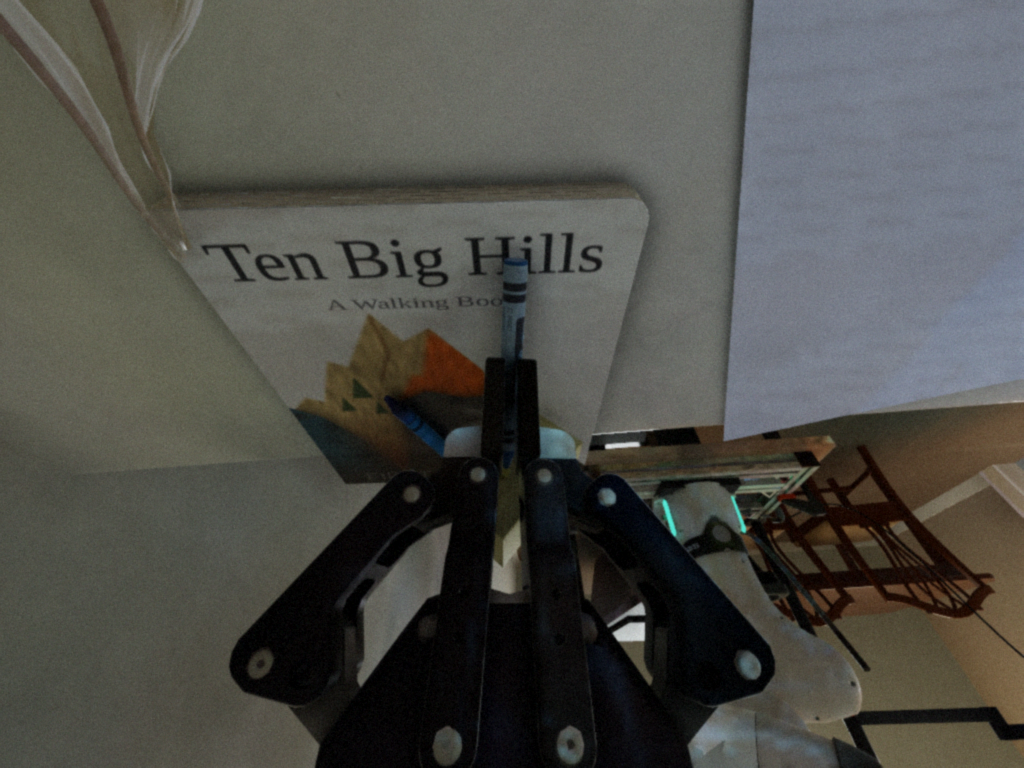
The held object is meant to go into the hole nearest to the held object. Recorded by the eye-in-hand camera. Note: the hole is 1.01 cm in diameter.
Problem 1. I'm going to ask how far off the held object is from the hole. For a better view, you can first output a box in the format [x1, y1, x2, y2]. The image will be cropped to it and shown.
[460, 390, 560, 490]
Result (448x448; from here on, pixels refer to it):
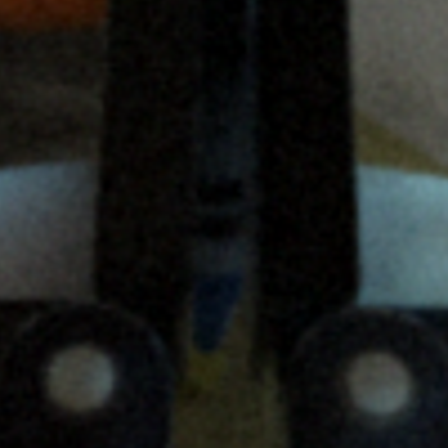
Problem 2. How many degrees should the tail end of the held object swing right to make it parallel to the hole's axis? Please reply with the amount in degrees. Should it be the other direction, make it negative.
-2
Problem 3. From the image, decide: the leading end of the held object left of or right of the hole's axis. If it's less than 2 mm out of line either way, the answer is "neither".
right
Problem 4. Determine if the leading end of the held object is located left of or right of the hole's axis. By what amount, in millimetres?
right, 3 mm
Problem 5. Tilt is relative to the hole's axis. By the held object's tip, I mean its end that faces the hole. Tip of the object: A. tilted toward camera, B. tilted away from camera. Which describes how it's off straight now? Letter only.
A
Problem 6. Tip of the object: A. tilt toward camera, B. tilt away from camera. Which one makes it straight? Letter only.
B
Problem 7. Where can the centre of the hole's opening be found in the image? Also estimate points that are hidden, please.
[174, 358]
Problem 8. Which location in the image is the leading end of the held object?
[207, 349]
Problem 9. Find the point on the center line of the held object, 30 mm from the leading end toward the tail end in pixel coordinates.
[218, 101]
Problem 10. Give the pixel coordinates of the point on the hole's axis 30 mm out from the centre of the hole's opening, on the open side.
[171, 190]
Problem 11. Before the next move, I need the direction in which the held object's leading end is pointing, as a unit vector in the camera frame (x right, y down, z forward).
[-0.04, 0.87, 0.49]
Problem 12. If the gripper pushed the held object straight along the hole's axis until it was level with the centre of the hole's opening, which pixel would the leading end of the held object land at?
[207, 363]
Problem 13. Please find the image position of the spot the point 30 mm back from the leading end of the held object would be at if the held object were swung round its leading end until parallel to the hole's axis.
[209, 176]
